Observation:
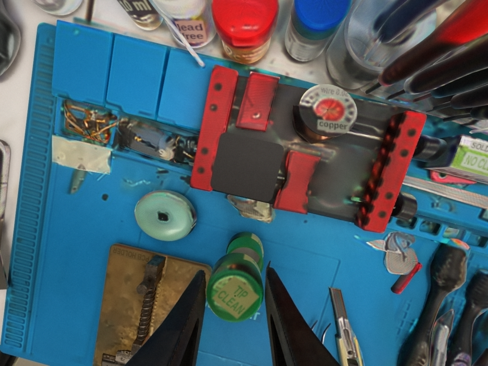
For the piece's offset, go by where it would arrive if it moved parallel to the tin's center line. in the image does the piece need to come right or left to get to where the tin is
right
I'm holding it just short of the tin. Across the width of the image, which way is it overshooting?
To the left.
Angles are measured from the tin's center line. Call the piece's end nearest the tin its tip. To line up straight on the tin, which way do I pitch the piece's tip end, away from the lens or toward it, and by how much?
Toward the lens, 6°
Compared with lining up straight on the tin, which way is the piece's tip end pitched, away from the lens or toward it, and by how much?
Away from the lens, 6°
